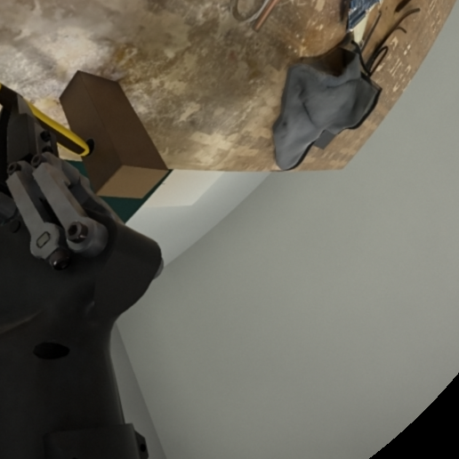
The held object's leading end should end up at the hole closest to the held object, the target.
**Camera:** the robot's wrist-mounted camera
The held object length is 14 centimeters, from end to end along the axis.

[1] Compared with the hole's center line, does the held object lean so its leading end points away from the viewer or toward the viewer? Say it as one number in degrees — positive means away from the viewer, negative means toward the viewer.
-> +10

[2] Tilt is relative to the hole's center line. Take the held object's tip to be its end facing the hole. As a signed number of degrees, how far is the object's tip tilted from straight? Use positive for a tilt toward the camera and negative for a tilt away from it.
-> -10°

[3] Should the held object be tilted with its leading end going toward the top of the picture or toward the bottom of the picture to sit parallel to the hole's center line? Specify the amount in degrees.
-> up, 17 degrees

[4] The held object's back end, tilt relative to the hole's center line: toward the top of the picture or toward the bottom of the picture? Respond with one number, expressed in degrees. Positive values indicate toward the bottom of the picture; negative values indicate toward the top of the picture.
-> -17

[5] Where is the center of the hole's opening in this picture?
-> (88, 147)

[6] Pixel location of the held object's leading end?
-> (86, 152)

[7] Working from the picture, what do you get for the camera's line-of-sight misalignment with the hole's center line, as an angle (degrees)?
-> 54 degrees

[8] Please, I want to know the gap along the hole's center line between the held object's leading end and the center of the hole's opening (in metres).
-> 0.0034 m

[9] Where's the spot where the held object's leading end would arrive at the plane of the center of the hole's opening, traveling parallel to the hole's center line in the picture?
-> (90, 153)
